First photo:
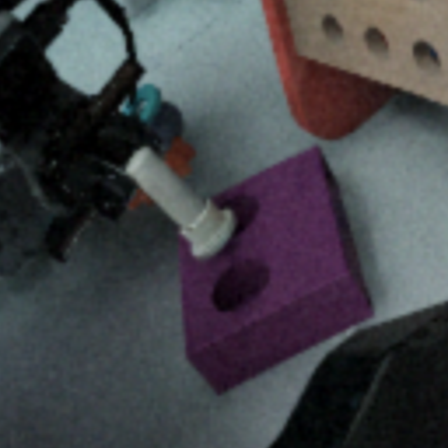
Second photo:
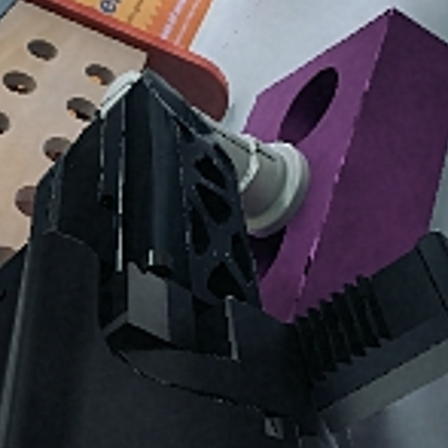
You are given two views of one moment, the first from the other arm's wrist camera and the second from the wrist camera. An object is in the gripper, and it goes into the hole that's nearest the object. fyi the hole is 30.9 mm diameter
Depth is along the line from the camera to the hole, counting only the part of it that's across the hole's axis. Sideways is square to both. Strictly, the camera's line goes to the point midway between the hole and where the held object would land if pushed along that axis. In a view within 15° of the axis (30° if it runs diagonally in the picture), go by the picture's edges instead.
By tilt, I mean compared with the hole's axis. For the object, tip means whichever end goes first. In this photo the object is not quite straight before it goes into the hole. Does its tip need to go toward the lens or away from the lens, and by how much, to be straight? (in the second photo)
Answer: Toward the lens, 16°
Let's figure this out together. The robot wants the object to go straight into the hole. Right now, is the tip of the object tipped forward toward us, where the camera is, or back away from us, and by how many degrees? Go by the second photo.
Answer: Back away from us, 16 degrees.
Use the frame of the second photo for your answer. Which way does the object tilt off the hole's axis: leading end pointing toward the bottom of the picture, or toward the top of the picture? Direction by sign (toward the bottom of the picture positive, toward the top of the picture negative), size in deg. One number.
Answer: -1
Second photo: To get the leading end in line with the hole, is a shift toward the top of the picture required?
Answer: no
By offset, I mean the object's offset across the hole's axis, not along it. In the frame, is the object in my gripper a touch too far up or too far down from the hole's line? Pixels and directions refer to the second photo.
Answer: up
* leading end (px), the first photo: (218,238)
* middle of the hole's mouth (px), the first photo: (232,217)
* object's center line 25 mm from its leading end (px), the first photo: (183,205)
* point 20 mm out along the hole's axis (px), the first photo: (214,187)
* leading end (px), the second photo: (275,193)
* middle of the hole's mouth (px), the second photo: (253,249)
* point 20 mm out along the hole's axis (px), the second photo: (195,215)
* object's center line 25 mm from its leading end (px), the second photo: (212,154)
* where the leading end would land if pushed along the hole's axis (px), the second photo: (284,198)
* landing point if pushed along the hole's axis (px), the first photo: (221,243)
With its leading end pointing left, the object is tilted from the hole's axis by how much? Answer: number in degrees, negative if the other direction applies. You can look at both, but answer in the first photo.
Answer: -12
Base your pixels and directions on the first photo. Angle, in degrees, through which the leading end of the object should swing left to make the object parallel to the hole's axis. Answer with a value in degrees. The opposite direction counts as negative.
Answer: +12
